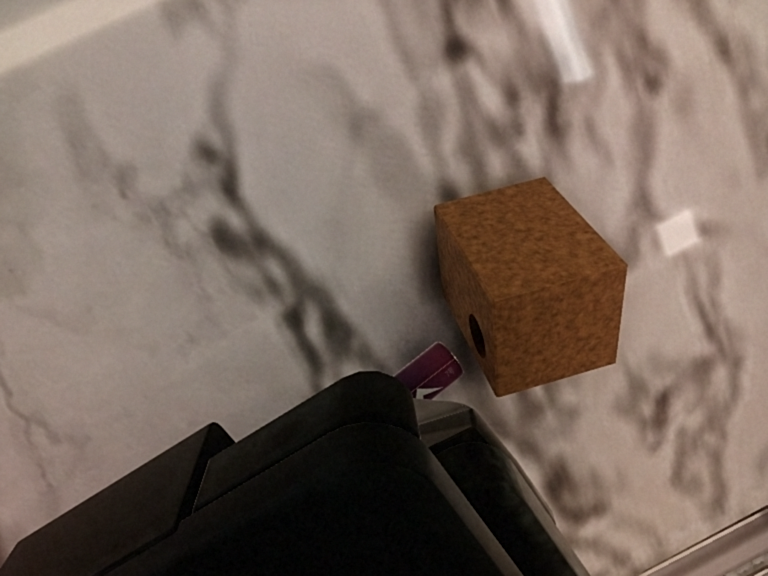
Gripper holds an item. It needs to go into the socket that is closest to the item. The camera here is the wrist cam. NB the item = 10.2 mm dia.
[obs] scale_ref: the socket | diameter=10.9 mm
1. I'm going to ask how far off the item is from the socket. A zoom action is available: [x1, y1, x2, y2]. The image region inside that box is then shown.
[380, 280, 520, 420]
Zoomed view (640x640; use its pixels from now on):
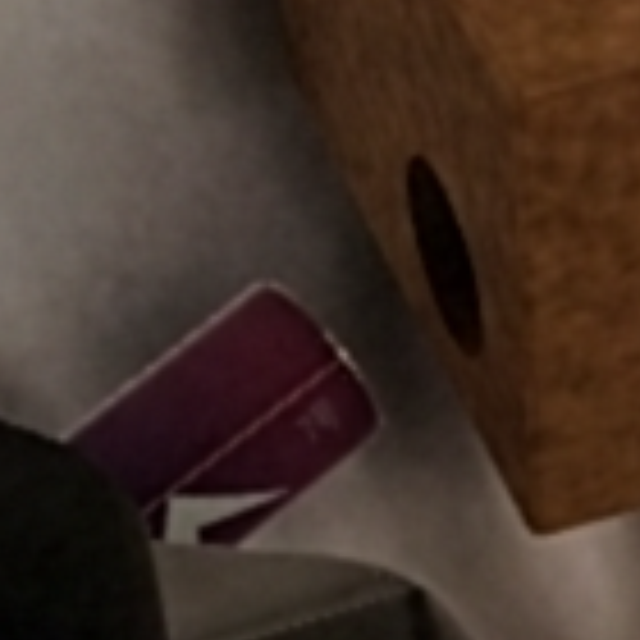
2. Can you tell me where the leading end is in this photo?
(330, 348)
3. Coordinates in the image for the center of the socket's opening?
(444, 257)
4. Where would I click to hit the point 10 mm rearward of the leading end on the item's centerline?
(184, 464)
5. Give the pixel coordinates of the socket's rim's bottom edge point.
(474, 360)
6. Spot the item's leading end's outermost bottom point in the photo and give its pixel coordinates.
(389, 424)
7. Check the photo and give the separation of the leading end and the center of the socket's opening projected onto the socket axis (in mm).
6 mm
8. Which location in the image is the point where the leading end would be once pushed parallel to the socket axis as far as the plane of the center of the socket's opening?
(427, 321)
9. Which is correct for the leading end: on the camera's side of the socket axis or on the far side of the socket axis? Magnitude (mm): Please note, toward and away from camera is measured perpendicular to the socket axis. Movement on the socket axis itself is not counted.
Far side, 8 mm
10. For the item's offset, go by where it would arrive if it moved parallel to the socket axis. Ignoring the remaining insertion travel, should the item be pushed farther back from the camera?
No.
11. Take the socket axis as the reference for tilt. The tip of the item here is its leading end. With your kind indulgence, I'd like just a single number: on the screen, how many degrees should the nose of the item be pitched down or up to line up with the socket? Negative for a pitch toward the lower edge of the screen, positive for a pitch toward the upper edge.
-22°
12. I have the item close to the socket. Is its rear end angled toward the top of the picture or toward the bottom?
Bottom
